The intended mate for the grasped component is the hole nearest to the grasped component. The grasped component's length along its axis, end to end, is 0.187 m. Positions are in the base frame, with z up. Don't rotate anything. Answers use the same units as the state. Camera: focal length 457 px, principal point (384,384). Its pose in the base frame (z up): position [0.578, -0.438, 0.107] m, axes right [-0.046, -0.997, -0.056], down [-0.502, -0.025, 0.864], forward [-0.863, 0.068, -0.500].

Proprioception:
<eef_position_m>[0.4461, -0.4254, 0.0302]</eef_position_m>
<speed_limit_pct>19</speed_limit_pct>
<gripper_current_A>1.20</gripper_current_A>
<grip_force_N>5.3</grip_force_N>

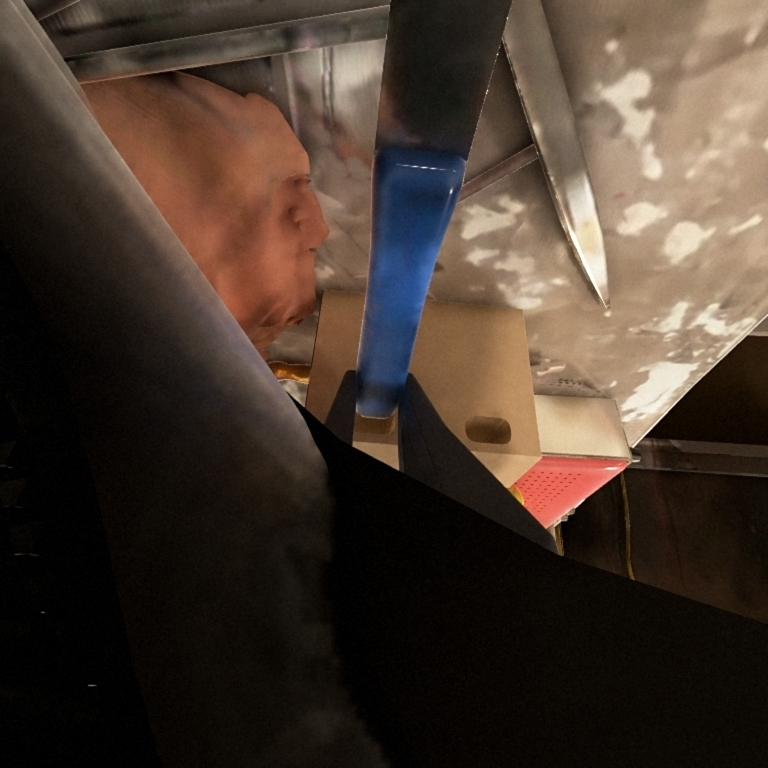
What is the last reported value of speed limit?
19%
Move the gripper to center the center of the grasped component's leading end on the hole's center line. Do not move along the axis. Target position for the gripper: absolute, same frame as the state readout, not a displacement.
[0.4461, -0.4251, 0.0283]
